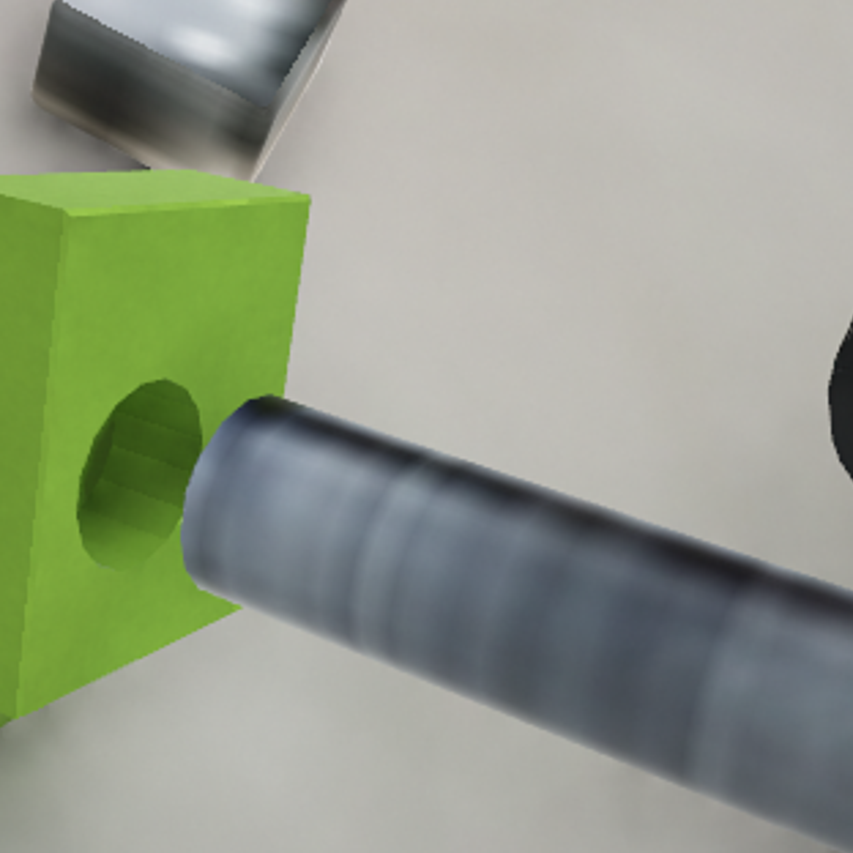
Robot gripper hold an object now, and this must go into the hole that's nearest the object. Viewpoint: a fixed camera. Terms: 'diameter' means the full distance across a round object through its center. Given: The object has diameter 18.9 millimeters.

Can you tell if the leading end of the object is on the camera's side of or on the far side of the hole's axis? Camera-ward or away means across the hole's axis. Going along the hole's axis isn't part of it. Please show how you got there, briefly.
Leading end at (226, 487), hole at (142, 475)
Gap along the axis ≈ 11.3 mm
Pushed straight in, it lands at (131, 454)
Its miss has a component of 17.4 px towards the camera
Scale that way ≈ 5.75 px/mm
Offset = 17.4 / 5.75 = 3.0 mm
Final answer: Camera's side
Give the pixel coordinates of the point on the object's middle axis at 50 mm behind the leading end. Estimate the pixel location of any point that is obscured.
(764, 688)
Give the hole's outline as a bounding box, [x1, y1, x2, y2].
[76, 380, 202, 570]
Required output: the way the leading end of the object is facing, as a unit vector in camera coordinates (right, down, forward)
[-0.82, -0.26, 0.51]
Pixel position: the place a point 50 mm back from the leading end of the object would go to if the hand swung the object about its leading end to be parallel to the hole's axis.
(768, 675)
